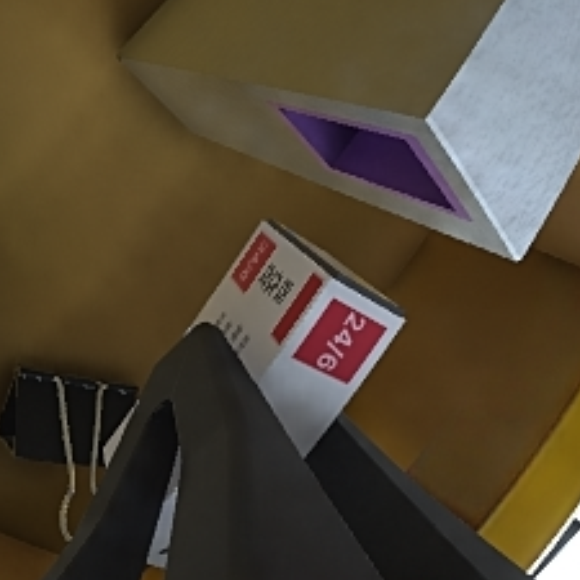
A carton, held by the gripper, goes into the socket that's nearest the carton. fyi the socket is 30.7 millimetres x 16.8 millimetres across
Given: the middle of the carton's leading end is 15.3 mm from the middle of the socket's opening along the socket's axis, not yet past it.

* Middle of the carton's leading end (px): [331, 260]
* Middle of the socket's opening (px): [361, 156]
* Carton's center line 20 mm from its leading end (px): [259, 364]
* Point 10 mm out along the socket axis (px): [323, 206]
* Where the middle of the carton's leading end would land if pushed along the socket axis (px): [388, 184]
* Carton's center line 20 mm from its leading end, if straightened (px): [250, 362]
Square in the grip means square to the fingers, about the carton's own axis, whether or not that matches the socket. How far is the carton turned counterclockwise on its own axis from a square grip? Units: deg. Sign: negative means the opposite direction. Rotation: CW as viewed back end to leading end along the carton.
+1
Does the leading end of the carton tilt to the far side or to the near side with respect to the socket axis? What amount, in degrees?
10° to the near side
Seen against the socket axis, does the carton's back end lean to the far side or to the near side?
Far side
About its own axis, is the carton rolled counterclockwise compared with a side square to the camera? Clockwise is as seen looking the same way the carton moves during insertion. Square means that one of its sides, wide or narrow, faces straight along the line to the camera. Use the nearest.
No
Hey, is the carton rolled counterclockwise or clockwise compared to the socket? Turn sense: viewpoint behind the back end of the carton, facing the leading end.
Counterclockwise
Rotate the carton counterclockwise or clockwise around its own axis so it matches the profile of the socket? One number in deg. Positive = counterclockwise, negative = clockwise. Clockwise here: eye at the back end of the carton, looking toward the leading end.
-12
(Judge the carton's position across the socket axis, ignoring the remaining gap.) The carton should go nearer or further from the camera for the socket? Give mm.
Nearer, 3.3 mm.
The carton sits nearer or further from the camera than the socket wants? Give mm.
Further, 3.3 mm.
